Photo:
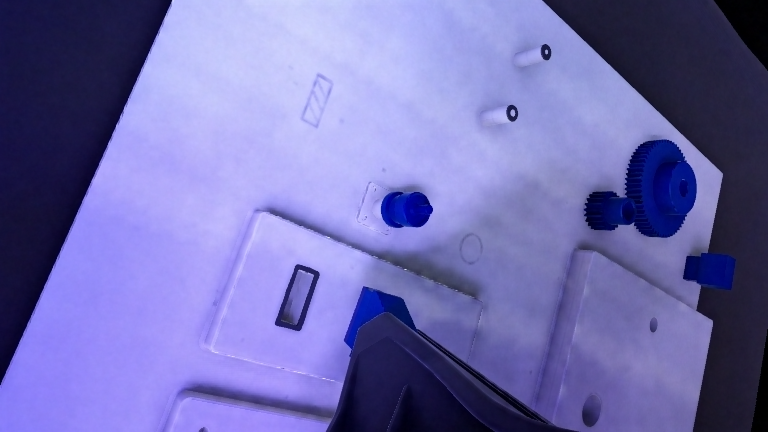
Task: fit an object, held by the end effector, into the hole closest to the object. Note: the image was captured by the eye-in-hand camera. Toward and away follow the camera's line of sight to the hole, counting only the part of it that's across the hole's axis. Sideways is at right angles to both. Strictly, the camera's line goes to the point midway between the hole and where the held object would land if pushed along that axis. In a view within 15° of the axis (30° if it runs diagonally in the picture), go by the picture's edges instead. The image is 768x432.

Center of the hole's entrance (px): [298, 297]
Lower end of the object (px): [362, 315]
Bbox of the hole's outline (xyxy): [280, 268, 315, 326]
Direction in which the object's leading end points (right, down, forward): [-0.43, -0.17, 0.89]
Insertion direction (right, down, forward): [-0.57, -0.01, 0.82]
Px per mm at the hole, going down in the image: 2.8
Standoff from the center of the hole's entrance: 35 mm
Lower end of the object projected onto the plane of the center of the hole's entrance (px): [311, 299]

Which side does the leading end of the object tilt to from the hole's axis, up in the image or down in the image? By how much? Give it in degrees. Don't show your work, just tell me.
12° up

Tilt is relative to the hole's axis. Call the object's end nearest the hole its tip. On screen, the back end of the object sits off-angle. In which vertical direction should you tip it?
Up

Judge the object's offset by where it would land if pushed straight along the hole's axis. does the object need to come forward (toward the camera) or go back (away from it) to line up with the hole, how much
forward, 5 mm

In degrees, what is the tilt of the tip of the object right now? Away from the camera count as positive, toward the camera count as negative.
+5°

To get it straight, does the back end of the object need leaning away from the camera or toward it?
Away from the camera

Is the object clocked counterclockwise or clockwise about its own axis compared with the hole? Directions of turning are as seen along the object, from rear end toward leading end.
Counterclockwise

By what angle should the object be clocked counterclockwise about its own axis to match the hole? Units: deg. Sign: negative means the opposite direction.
-5

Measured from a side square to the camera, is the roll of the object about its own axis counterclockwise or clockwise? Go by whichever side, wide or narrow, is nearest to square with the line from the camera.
Counterclockwise
